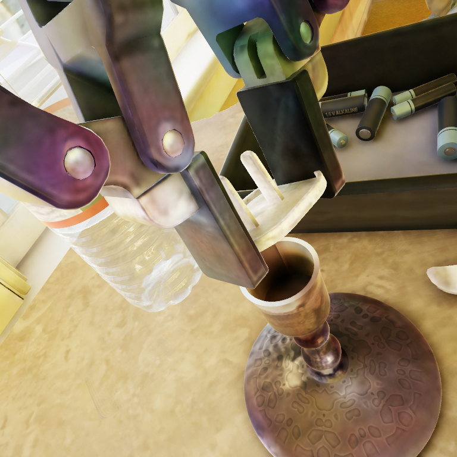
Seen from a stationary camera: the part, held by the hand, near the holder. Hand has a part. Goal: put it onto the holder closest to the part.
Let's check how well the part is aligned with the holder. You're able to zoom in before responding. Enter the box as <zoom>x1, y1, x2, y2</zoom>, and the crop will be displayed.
<zoom>150, 130, 410, 390</zoom>
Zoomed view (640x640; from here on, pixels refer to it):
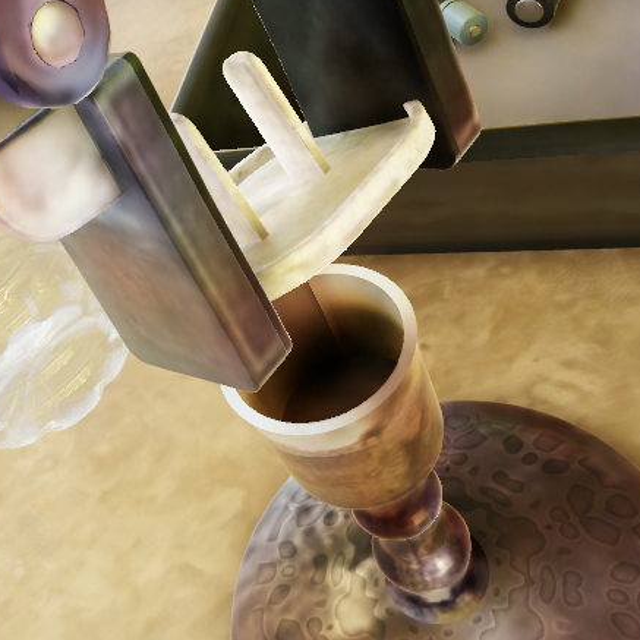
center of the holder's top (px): [313, 344]
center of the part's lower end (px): [287, 215]
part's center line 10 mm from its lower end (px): [243, 149]
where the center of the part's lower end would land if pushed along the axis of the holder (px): [353, 351]
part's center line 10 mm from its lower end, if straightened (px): [259, 157]
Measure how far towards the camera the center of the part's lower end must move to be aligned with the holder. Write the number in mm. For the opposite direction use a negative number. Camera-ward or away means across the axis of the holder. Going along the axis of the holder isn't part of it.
-4.4
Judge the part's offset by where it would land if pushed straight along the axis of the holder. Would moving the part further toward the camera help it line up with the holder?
No
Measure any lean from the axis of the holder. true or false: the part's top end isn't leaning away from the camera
false
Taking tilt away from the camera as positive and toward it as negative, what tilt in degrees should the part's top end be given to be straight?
-23°
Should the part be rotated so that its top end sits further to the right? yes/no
yes
